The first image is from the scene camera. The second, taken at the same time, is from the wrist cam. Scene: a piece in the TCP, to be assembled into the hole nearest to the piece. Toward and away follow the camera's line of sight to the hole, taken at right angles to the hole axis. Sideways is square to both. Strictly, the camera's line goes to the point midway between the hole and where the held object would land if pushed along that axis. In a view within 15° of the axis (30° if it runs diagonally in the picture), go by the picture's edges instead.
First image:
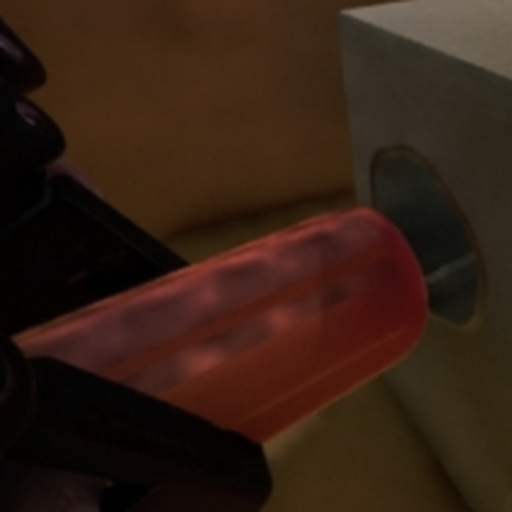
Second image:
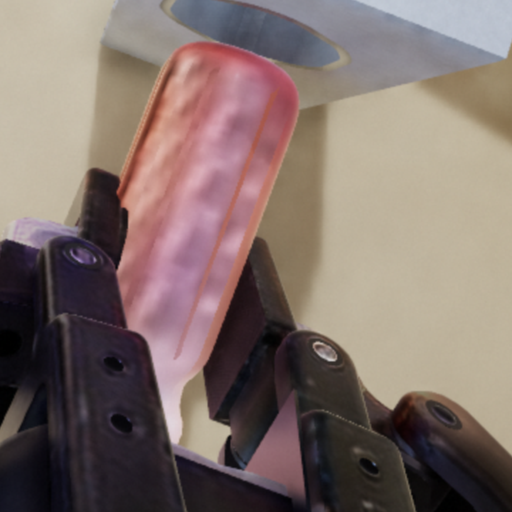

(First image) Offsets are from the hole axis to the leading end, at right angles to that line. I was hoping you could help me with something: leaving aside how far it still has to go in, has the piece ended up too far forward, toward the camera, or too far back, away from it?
back

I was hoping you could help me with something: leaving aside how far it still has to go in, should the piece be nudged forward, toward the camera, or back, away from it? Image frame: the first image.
forward

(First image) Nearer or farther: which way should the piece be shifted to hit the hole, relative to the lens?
Nearer

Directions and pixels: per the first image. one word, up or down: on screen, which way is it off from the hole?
down

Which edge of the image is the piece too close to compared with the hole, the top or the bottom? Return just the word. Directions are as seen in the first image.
bottom
